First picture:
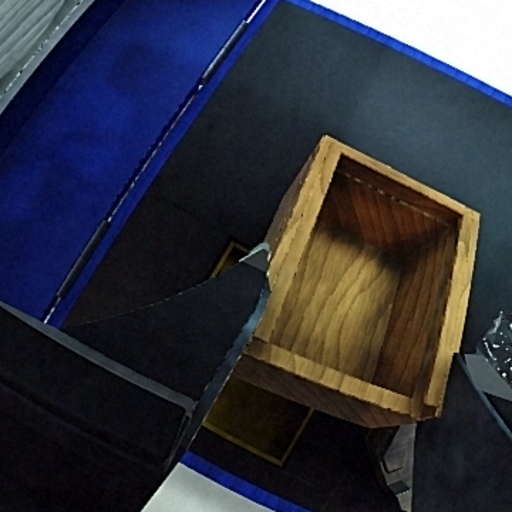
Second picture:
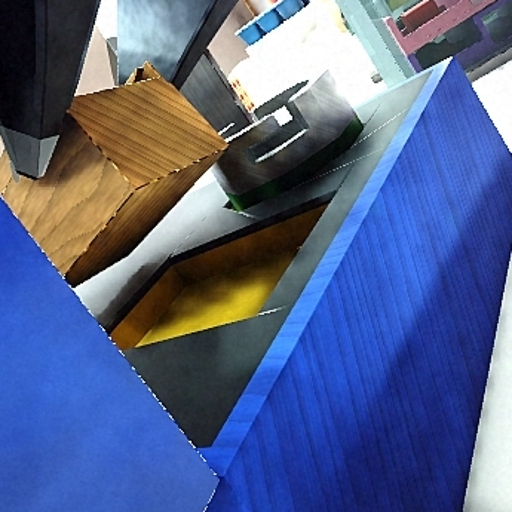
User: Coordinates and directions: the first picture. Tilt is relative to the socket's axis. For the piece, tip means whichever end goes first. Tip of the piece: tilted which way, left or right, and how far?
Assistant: 16° to the left
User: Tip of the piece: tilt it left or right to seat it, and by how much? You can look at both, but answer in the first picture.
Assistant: Right by 16°
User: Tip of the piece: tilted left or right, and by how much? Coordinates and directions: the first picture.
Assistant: Left by 16°
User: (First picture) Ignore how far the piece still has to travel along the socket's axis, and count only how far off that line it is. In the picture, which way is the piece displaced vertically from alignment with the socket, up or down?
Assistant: Up
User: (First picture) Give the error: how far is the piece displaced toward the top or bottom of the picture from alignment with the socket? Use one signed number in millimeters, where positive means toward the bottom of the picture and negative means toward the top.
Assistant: -12.8 mm
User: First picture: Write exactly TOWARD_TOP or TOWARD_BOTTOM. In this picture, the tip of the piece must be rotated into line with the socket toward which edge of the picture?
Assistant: TOWARD_TOP
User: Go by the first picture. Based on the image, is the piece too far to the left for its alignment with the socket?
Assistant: No
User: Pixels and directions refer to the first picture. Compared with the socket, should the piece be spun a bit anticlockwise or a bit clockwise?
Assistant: clockwise
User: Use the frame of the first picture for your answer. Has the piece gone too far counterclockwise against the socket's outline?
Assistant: Yes
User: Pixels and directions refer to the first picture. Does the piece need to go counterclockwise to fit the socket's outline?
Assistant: No
